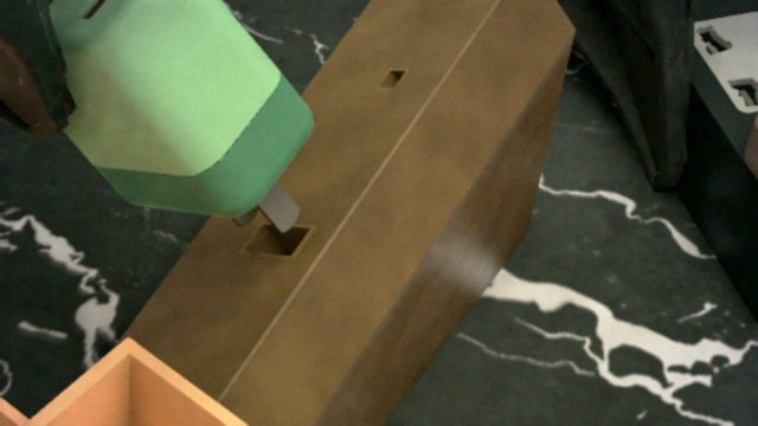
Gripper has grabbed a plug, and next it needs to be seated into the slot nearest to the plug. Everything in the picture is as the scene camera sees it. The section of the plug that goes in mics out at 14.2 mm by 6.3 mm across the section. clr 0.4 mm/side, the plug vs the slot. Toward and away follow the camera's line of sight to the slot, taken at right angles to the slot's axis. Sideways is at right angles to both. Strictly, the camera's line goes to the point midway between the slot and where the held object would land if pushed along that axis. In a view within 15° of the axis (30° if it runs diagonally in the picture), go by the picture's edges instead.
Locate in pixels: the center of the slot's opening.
[277, 239]
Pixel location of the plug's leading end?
[271, 221]
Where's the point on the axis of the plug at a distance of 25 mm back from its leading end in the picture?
[196, 133]
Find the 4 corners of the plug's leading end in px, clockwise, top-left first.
[258, 206], [303, 212], [285, 236], [240, 230]
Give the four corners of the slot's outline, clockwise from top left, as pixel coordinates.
[263, 224], [310, 228], [291, 256], [244, 251]
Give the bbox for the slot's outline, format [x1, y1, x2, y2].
[244, 224, 310, 256]
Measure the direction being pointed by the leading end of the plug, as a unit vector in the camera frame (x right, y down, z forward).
[0.53, 0.66, 0.53]
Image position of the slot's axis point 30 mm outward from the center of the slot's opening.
[186, 137]
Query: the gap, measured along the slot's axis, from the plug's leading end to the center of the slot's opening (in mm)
6
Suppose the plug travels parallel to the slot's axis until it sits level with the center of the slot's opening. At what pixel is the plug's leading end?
[290, 242]
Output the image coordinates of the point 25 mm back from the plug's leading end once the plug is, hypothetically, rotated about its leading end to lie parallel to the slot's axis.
[194, 134]
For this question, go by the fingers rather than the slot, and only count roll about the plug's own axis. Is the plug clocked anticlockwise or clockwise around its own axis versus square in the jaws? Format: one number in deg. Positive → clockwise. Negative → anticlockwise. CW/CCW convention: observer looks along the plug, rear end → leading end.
+2
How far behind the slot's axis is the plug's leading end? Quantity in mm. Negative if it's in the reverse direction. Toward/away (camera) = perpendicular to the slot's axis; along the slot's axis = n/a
-4
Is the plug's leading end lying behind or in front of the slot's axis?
in front
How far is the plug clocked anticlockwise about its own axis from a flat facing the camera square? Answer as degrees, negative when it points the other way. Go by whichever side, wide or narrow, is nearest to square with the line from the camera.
+24
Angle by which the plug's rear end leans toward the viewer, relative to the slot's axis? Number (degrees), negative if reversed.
+1
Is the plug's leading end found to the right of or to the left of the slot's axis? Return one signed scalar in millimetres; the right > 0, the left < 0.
+2
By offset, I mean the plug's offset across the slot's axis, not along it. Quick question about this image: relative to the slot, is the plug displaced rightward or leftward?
It's displaced rightward.
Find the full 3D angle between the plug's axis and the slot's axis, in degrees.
1
